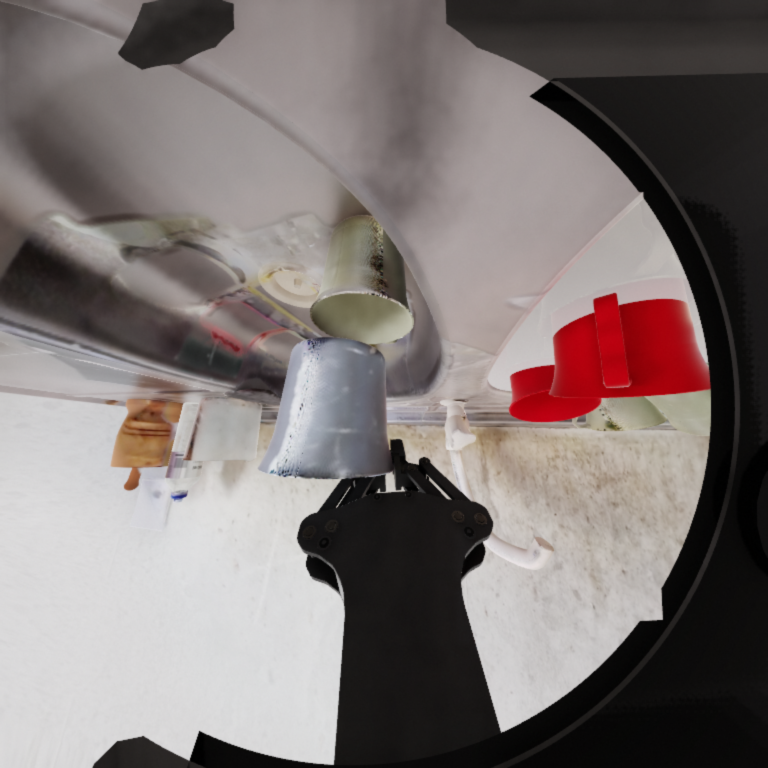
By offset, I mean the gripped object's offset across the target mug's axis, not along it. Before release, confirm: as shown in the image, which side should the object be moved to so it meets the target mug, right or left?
Right

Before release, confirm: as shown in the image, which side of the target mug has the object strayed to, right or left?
Left

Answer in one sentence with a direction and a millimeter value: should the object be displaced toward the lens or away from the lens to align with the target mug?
It should be displaced 12.6 mm away from the lens.

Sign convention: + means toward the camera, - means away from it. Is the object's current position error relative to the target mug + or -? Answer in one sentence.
The error is +.

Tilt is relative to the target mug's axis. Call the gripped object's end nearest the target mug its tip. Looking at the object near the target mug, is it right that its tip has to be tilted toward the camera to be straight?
No

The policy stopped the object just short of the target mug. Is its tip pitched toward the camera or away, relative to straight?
Its tip is pitched toward the camera.
